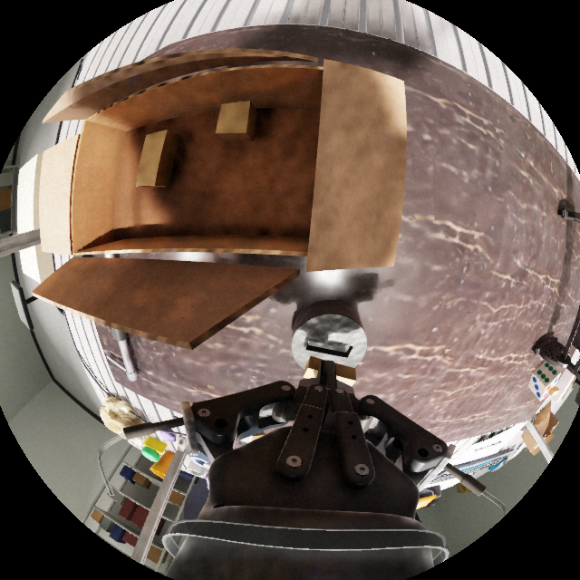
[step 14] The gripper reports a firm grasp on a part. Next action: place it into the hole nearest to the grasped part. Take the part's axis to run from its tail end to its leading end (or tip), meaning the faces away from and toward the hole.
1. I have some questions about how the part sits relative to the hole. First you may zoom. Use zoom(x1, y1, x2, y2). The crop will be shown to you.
zoom(270, 310, 370, 410)
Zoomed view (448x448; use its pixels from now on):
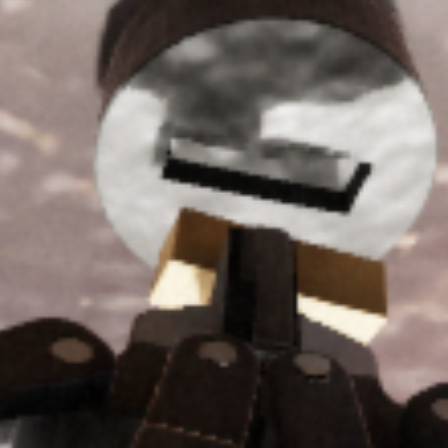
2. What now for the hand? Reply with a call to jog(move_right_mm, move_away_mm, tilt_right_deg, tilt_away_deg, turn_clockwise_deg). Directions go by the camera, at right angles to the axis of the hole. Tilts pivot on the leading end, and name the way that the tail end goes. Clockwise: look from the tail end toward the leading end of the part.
jog(0.2, -3.7, 6, -4, -3)
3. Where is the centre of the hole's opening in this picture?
(267, 172)
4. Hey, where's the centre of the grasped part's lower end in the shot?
(272, 256)
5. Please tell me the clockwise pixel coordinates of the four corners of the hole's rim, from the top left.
(175, 124), (374, 164), (352, 216), (159, 178)
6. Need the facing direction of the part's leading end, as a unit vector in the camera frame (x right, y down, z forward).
[0.21, -0.41, 0.89]
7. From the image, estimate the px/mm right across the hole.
4.8
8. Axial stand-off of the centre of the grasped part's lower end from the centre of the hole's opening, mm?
23 mm
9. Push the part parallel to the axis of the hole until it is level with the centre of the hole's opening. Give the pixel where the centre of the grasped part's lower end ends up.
(267, 186)
